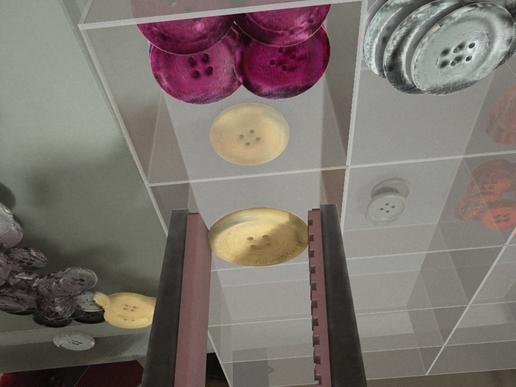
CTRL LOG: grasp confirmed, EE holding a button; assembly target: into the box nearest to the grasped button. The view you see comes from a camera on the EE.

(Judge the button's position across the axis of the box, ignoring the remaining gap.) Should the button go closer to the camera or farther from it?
Farther
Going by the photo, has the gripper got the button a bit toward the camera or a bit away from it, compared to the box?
A bit toward the camera, 7.6 mm.
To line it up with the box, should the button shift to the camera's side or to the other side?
the other side
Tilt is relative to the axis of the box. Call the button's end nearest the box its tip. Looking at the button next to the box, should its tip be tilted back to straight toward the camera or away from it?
Its tip should be tilted back away from the camera.
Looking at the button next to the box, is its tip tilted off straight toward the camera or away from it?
Its tip is tilted off toward the camera.
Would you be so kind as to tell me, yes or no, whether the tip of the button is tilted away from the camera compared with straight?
No
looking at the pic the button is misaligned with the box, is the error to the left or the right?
to the right
